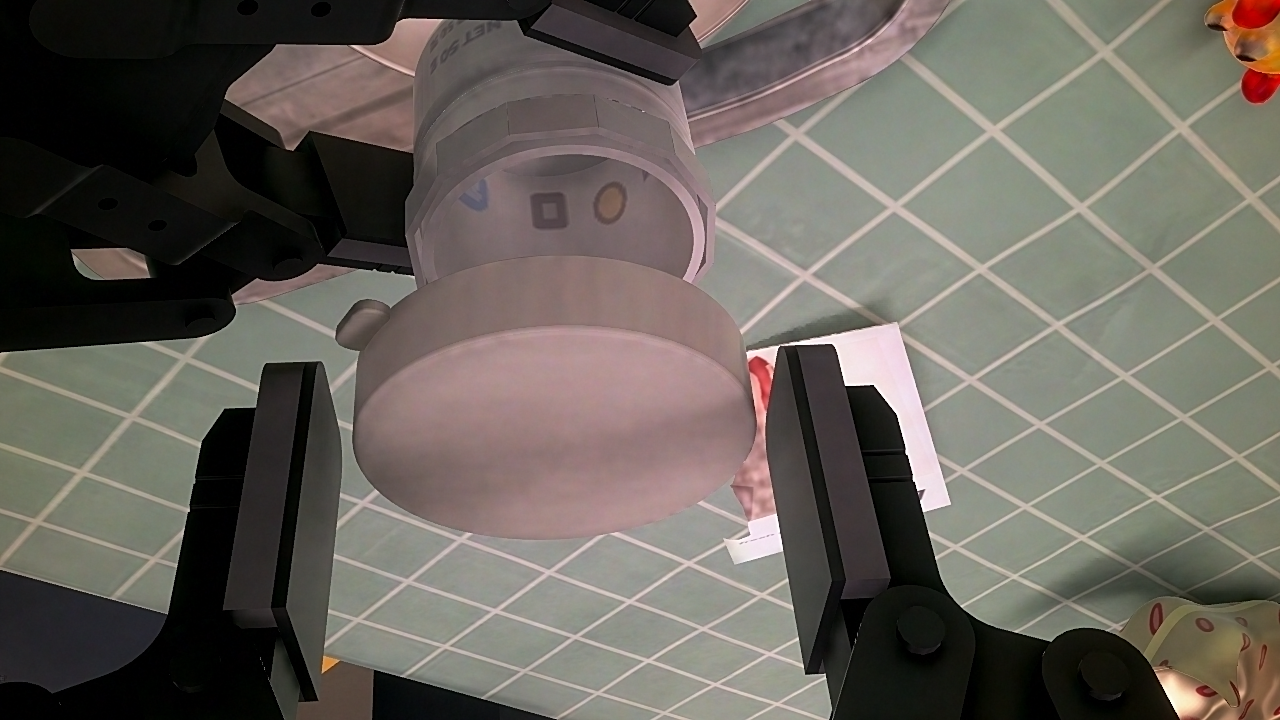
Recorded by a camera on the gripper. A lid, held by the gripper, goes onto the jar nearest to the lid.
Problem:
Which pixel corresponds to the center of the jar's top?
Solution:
(564, 256)

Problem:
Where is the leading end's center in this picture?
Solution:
(541, 373)

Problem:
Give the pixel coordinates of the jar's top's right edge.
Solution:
(706, 244)

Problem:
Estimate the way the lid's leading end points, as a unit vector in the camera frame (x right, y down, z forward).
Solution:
[-0.08, -0.82, 0.57]

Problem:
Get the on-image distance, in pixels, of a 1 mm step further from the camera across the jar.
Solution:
4.4

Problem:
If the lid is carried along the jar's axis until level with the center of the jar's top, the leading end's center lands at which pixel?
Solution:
(528, 204)

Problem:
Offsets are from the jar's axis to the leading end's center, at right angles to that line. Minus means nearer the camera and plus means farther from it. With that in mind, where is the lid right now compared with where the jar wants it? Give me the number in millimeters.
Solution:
-11.8 mm

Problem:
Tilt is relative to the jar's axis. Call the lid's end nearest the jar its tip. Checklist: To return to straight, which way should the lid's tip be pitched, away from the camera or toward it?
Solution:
The tip should be pitched 6° away from the camera.

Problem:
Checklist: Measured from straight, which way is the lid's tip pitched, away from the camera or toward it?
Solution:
The tip is pitched 6° toward the camera.

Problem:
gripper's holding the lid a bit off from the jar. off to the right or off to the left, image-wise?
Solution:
to the left

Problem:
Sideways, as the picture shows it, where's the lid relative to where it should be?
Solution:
Too far left

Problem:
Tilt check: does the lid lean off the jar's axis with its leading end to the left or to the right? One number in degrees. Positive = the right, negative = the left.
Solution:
2
